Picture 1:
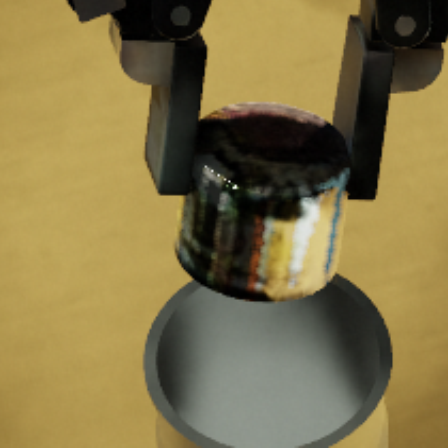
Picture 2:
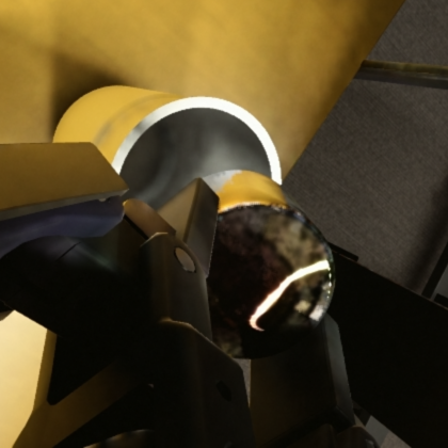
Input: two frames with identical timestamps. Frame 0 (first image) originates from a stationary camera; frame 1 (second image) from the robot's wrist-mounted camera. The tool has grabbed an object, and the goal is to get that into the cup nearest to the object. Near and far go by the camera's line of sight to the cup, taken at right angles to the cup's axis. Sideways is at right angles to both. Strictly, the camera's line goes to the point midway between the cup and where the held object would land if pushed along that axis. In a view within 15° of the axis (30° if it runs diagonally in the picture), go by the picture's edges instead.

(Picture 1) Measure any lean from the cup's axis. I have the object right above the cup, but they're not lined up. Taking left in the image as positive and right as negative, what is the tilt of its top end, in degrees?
-9°
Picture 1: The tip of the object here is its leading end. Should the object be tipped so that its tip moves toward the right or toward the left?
Its tip should move toward the right.
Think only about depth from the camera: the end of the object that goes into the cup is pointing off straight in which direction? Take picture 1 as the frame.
Toward the camera
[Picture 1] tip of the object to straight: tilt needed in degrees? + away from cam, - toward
+18°
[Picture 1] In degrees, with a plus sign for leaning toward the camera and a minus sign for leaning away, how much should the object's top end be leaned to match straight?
+18°
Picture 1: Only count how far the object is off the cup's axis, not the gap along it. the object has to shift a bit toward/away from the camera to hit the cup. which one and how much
toward, 6.3 mm
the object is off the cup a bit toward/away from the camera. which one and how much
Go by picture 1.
away, 6.3 mm
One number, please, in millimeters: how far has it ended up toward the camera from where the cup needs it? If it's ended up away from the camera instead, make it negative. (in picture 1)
-6.3 mm
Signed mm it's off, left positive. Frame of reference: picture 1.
1.3 mm
